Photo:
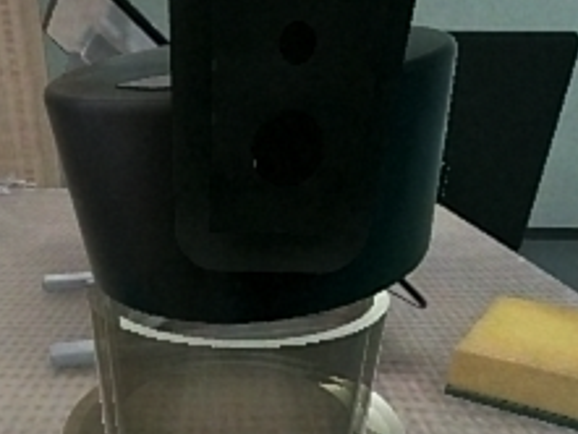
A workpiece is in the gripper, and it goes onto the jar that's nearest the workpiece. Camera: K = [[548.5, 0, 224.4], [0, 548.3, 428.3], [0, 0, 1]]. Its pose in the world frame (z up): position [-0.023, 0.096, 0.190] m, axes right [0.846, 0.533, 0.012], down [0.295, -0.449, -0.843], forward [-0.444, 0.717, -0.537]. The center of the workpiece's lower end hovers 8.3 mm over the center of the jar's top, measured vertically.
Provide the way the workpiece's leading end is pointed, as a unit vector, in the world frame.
[0.02, 0.18, -0.98]

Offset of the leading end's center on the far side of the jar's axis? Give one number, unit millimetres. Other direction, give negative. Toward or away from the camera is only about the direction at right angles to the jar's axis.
1.0

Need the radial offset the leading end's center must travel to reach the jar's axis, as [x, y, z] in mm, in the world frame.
[-2.1, -2.3, 0.0]

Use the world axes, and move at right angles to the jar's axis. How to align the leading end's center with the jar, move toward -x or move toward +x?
-x

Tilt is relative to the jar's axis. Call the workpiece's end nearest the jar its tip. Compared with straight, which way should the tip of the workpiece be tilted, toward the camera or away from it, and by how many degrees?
Toward the camera, 9°

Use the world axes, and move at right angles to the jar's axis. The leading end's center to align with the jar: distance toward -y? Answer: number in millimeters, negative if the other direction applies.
2.3

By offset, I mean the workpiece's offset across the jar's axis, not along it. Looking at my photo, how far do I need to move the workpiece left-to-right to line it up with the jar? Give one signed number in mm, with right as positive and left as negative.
-3.0 mm

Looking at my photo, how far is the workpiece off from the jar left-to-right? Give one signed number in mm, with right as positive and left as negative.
+3.0 mm
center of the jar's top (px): (237, 286)
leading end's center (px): (255, 240)
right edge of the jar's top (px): (387, 290)
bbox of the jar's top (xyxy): [87, 248, 390, 347]
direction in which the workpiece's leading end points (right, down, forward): [0.10, 0.75, 0.65]
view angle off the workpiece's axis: 68°
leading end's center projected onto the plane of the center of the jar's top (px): (253, 285)
